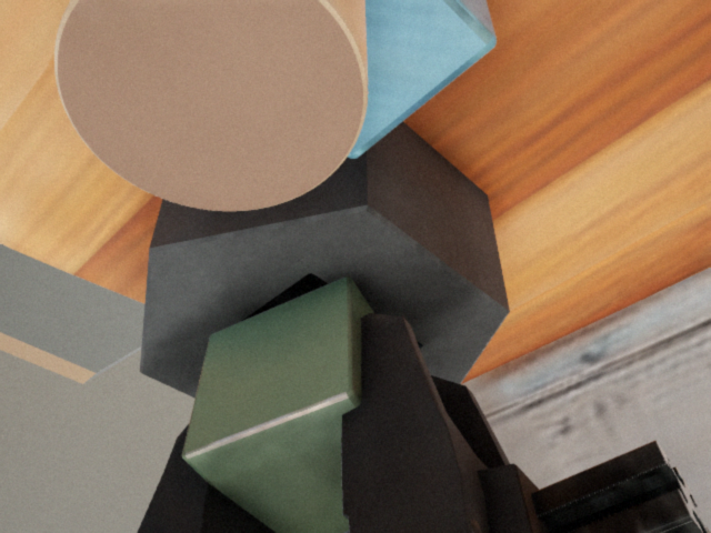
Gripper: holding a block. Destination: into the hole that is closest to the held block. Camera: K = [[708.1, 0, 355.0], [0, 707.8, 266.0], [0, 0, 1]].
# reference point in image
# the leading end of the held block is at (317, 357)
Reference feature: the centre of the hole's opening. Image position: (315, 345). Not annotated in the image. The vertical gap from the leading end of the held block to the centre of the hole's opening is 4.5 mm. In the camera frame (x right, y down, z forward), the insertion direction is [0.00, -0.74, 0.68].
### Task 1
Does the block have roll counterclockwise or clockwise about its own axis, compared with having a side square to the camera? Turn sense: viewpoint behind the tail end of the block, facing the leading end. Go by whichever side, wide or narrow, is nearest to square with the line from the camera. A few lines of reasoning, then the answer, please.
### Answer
Across its leading end, its midline runs from (251, 383) to (387, 329)
Square to the camera, that would run from (239, 354) to (394, 359)
So it's rolled about 31° counterclockwise
Answer: counterclockwise
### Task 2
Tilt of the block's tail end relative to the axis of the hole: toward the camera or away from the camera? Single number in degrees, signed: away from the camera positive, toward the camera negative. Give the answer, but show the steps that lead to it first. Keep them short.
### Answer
Leading end at (317, 357)
20 mm back along its center line: (314, 440)
If it were straight, that would be at (313, 454)
The difference has a component of 11.8 px toward the camera
At about 2.93 px/mm, that's 11.8 / 2.93 = 4.0 mm
Its tail end leans asin(4.0 / 20) = 12° that way, so its leading end points away from the camera
Answer: -12
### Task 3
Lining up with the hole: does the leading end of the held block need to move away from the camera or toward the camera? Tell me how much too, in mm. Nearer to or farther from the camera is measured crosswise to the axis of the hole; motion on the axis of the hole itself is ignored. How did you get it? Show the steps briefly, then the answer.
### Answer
Leading end at (317, 357), hole at (315, 345)
Gap along the axis ≈ 4.5 mm
Pushed straight in, it lands at (318, 338)
Its miss has a component of 7.8 px toward the camera
Scale that way ≈ 3.09 px/mm
Offset = 7.8 / 3.09 = 2.5 mm
Answer: 2.5 mm away
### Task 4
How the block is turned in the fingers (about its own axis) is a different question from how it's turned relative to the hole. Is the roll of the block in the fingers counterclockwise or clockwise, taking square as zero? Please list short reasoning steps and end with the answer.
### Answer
Across its leading end, its midline runs from (251, 383) to (387, 329)
Square in the fingers, that would run from (258, 390) to (381, 321)
So it's rolled about 8° clockwise
Answer: clockwise
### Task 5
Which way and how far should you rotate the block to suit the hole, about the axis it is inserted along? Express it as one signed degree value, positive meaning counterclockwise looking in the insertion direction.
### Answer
+18°
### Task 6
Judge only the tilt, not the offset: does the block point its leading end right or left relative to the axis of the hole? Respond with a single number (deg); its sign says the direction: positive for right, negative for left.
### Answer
0
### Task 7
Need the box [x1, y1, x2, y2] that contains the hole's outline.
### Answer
[205, 272, 424, 404]
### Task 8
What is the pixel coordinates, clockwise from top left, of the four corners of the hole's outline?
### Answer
(205, 346), (310, 272), (424, 345), (318, 404)
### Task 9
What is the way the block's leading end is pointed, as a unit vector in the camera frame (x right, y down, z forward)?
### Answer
[-0.02, -0.58, 0.81]
